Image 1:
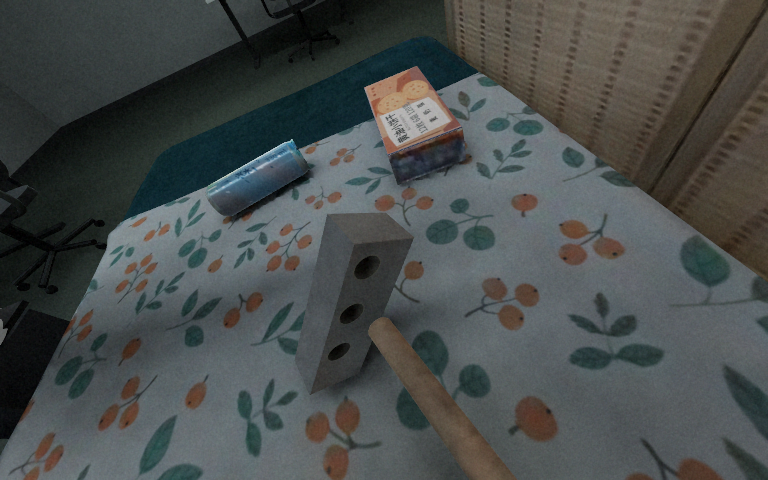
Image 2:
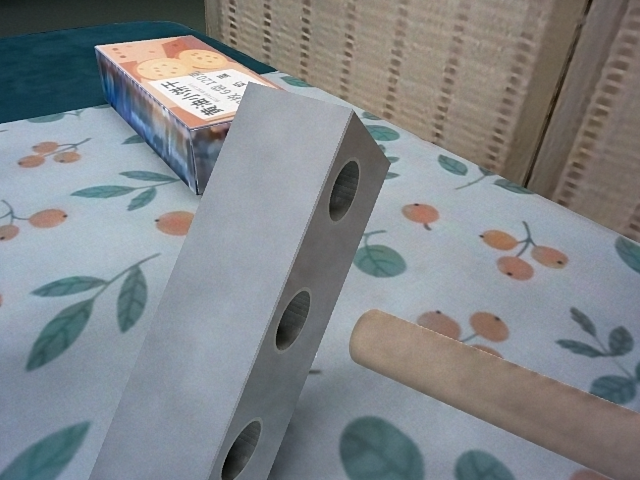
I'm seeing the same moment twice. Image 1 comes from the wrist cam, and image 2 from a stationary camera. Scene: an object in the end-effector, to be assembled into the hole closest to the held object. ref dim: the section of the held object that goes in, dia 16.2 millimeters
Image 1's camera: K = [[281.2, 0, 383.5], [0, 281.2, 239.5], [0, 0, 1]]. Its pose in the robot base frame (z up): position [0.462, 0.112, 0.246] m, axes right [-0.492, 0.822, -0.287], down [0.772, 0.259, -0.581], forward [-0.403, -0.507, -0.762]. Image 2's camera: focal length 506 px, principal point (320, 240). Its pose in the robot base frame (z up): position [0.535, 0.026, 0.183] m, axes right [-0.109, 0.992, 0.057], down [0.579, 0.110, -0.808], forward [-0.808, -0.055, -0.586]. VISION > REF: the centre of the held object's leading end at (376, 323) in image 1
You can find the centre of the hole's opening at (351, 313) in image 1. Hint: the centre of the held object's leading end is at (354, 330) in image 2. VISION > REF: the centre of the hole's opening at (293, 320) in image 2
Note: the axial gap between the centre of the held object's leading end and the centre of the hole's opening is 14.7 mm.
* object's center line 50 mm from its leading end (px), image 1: (427, 391)
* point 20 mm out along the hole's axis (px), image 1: (367, 337)
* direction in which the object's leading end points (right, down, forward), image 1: [-0.56, -0.53, 0.64]
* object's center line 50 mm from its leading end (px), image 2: (537, 408)
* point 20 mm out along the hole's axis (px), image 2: (358, 350)
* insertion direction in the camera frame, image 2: [-0.87, -0.33, 0.37]
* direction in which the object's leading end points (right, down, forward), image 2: [-0.87, -0.31, 0.38]
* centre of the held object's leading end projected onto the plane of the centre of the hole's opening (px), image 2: (309, 310)
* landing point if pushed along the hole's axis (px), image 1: (364, 307)

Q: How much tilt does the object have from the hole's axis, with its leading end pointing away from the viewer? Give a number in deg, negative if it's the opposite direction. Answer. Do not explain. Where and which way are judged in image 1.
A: 1.3

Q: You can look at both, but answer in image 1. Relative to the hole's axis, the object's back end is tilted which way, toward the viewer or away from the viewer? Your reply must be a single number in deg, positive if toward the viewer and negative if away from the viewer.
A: 1.3

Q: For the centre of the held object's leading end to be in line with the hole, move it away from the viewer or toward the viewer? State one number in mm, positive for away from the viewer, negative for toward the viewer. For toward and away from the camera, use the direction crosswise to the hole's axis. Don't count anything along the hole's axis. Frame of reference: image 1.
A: -2.9

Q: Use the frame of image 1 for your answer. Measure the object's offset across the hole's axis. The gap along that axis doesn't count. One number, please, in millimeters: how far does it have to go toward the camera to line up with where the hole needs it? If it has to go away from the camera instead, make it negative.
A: +2.9 mm
